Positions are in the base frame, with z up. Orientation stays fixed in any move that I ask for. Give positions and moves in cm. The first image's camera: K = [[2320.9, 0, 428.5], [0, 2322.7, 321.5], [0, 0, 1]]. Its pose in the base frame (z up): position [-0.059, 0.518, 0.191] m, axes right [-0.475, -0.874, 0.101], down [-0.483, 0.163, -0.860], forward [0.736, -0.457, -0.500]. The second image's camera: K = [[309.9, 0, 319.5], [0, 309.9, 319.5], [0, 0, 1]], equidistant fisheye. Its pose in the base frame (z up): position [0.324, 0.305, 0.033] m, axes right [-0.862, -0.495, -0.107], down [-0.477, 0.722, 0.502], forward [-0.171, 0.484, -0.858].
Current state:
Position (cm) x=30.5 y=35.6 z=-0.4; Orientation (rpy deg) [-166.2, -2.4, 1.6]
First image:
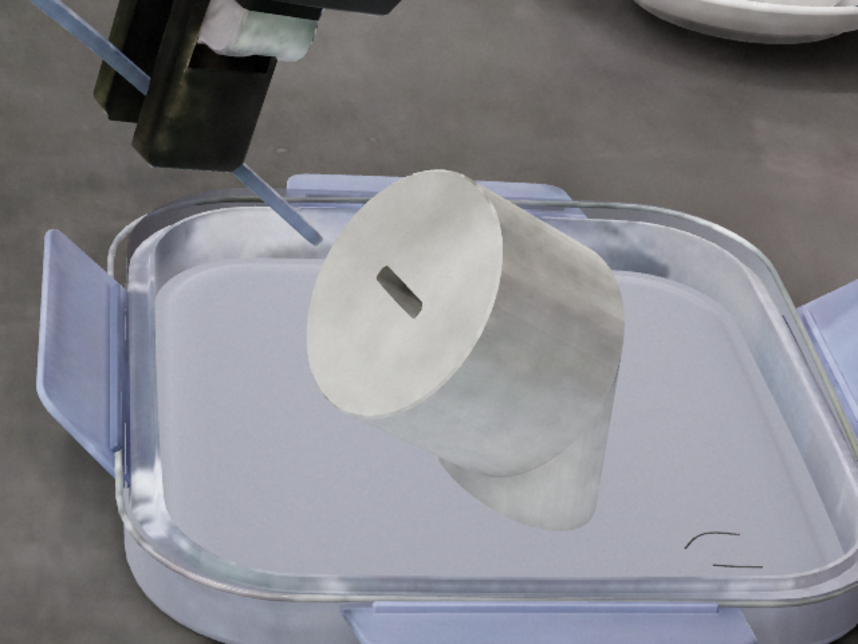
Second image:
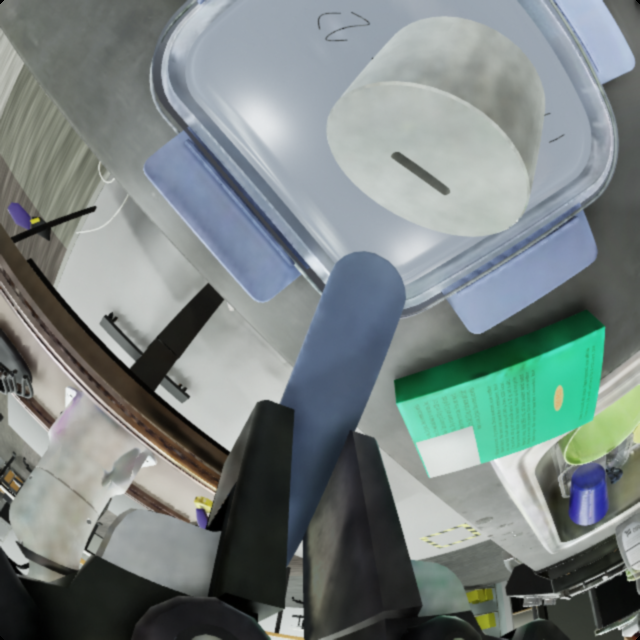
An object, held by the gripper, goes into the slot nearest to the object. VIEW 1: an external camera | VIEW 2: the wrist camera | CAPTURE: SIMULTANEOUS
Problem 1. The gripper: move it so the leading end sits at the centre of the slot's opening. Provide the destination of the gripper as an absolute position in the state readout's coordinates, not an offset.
x=30.4 y=33.4 z=-2.1

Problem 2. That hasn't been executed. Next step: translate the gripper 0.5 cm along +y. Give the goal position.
x=30.5 y=36.1 z=-0.4

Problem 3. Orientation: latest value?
[-166.2, -2.4, 1.6]
